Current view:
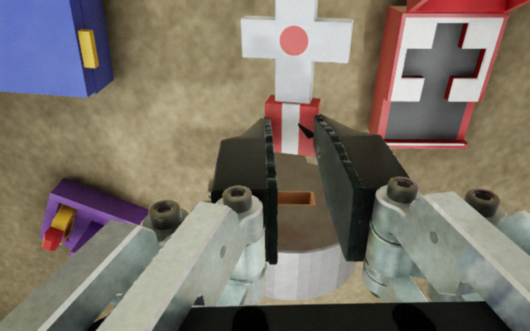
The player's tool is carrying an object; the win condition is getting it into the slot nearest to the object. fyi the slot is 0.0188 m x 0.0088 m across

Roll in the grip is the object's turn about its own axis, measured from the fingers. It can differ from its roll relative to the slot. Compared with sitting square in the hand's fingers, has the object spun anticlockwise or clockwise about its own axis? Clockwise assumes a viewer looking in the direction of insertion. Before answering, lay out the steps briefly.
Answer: Across its leading end, its midline runs from [268, 146] to [316, 151]
Square in the fingers, that would run from [267, 149] to [316, 148]
So it's rolled about 14° clockwise
Final answer: Clockwise
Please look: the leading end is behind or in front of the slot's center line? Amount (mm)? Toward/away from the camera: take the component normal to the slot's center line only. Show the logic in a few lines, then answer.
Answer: Leading end at [291, 148], slot at [289, 198]
Gap along the axis ≈ 27.6 mm
Pushed straight in, it lands at [289, 208]
Its miss has a component of 10.8 px toward the viewer
Scale that way ≈ 1.43 px/mm
Offset = 10.8 / 1.43 = 7.6 mm
Final answer: In front, 7.6 mm
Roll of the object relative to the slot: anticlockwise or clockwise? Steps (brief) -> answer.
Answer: Across its leading end, its midline runs from [268, 146] to [316, 151]
Matched to the slot, that would run from [267, 149] to [316, 148]
So it's rolled about 13° clockwise
Final answer: Clockwise
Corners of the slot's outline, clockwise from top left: [267, 191], [310, 192], [312, 204], [267, 203]
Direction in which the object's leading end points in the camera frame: [0.01, 0.85, 0.52]
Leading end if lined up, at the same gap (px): [291, 139]
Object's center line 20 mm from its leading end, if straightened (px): [293, 97]
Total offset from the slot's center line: 7.5 mm
